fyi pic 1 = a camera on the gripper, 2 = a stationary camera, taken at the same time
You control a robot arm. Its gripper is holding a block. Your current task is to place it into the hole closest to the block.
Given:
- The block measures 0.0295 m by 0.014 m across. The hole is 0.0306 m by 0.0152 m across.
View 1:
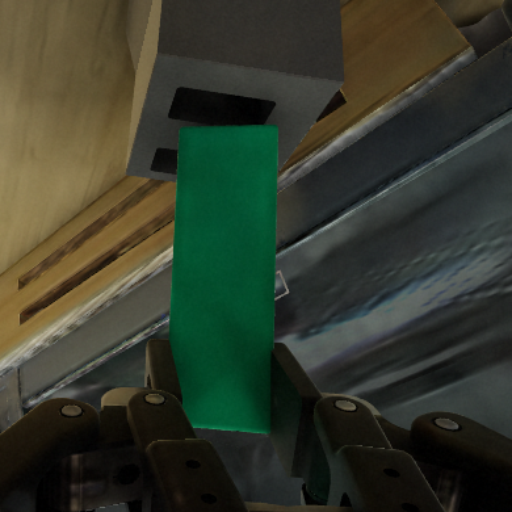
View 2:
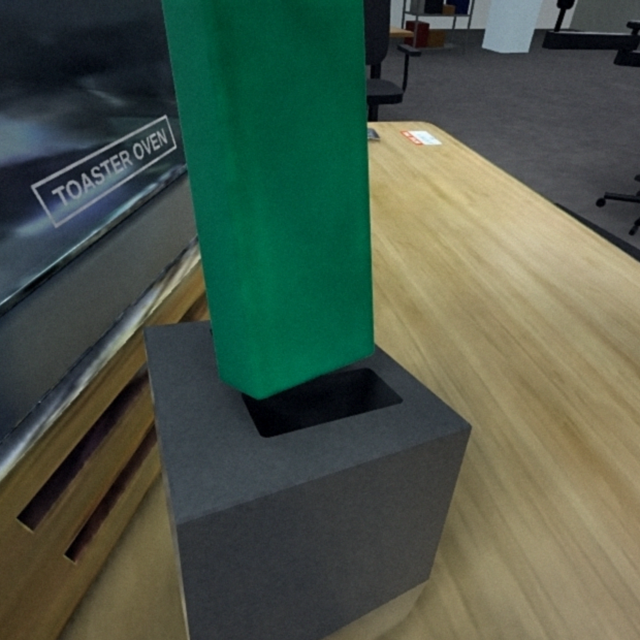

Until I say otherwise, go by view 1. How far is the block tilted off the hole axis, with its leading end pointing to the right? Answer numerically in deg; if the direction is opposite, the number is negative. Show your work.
Leading end at [227, 133]
50 mm back along its center line: [221, 290]
If it were straight, that would be at [222, 280]
The difference has a component of 0.1 px to the right
At about 3.51 px/mm, that's 0.1 / 3.51 = 0.0 mm
Its rear end leans asin(0.0 / 50) = 0° that way
So: 0
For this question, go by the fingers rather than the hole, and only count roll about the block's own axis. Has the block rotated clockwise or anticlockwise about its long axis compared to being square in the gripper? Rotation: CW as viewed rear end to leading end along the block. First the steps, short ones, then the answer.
Across its leading end, its midline runs from [180, 135] to [276, 132]
Square in the fingers, that would run from [180, 131] to [274, 136]
So it's rolled about 11° anticlockwise
So: Anticlockwise
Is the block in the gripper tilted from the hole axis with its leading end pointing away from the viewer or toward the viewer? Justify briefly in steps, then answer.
If it were straight, the block would be seen about 53° from end-on
It's seen about 65° from end-on
Its rear end leans 65 - 53 = 12° away from the viewer, so its leading end points toward the viewer
So: Toward
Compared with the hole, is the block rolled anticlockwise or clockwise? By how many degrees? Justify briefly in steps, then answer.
Across its leading end, its midline runs from [180, 135] to [276, 132]
Matched to the hole, that would run from [181, 129] to [273, 138]
So it's rolled about 16° anticlockwise
So: 16 degrees anticlockwise
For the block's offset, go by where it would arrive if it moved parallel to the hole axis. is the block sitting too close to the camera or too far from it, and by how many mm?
too far from the camera, 4.4 mm
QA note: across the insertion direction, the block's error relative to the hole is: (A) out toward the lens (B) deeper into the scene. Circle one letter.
B
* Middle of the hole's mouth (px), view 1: [220, 110]
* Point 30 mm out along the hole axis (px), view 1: [216, 193]
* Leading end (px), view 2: [302, 367]
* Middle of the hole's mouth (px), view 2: [324, 397]
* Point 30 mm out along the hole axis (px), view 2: [336, 253]
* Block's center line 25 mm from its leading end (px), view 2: [291, 241]
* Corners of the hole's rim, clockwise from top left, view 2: [239, 392], [369, 367], [405, 402], [262, 439]
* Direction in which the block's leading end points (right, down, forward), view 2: [0.04, 0.96, 0.28]
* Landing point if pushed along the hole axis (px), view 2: [301, 391]
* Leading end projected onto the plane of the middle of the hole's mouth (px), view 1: [228, 119]
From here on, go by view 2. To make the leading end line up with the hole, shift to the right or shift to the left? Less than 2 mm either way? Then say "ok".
Right
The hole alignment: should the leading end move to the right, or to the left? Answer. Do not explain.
Right
